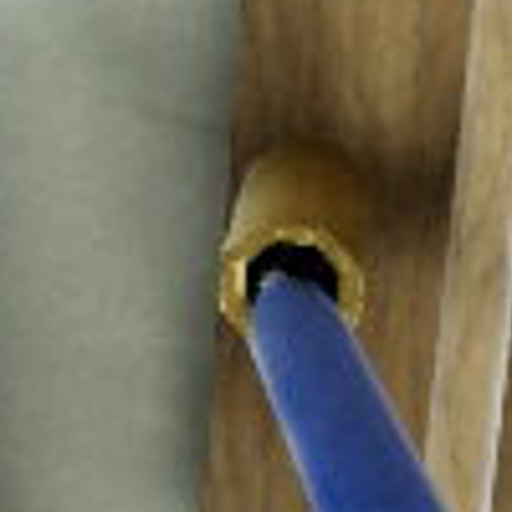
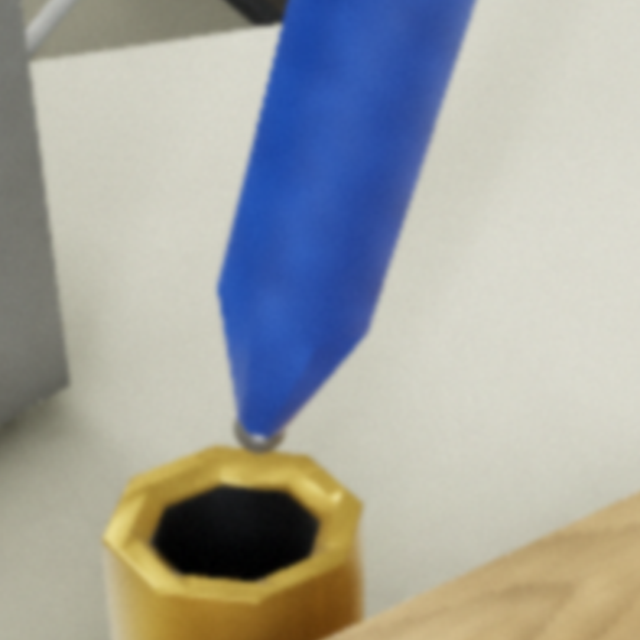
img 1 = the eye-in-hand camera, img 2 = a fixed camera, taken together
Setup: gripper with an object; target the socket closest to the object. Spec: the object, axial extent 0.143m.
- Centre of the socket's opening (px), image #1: [291, 289]
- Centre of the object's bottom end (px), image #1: [273, 279]
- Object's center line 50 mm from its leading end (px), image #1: [362, 472]
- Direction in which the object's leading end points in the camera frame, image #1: [-0.16, -0.14, 0.98]
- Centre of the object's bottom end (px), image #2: [254, 445]
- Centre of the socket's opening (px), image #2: [236, 518]
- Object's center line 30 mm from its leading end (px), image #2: [351, 109]
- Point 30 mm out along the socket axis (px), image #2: [212, 139]
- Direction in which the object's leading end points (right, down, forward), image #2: [-0.37, 0.66, 0.65]
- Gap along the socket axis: 3.9 mm
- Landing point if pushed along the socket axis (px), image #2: [257, 489]
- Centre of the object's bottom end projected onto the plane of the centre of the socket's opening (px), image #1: [276, 265]
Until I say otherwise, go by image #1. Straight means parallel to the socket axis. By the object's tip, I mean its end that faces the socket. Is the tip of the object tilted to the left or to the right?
The tip is tilted to the left.
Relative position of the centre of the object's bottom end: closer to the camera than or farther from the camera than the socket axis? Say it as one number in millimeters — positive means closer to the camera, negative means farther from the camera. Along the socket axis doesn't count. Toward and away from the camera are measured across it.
2.8
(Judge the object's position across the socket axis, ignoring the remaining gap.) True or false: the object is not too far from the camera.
True
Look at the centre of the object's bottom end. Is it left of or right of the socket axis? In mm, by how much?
Left, 2.3 mm
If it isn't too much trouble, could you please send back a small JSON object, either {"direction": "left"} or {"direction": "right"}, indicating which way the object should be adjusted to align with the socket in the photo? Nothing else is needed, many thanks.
{"direction": "right"}
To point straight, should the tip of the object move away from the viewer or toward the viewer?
toward
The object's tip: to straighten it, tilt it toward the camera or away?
Toward, by 8°.
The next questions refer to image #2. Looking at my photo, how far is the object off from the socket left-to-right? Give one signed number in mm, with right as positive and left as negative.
+1.6 mm
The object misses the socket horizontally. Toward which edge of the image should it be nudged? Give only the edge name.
left
